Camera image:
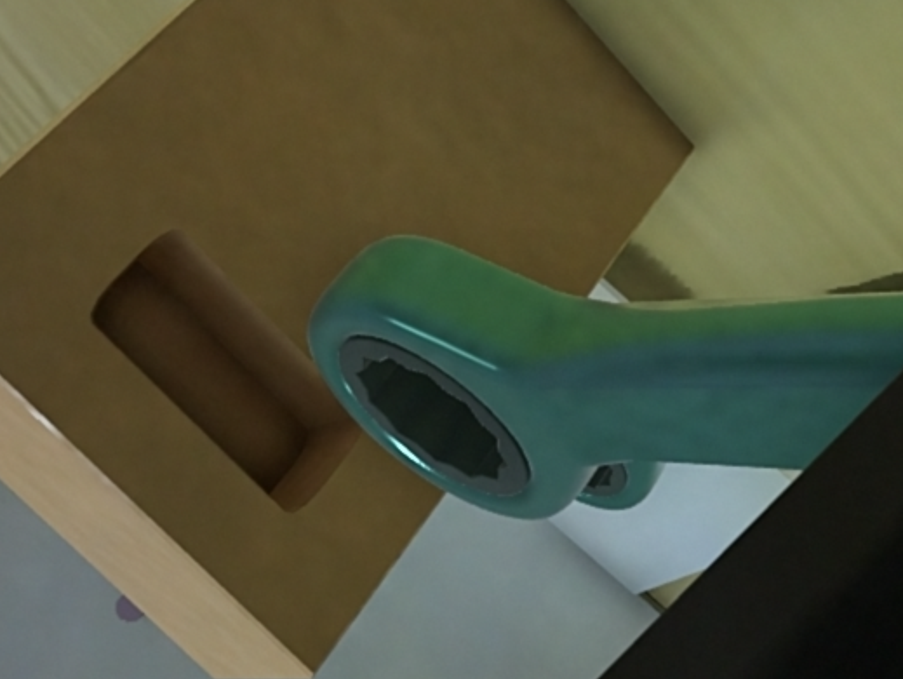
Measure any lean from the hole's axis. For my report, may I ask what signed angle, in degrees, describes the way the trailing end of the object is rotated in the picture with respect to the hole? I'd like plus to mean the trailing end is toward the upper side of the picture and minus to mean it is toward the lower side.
-9°
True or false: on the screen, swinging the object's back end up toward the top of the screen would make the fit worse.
False
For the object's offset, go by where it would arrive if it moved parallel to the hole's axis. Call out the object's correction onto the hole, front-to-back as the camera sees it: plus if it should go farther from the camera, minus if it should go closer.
+3.1 mm
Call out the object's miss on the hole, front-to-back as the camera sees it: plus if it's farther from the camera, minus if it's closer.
-3.1 mm
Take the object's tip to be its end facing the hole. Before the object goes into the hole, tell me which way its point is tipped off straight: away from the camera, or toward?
Toward
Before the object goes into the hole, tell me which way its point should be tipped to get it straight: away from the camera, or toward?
Away
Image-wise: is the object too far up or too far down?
Too far down
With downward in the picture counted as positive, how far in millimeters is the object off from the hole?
+4.6 mm
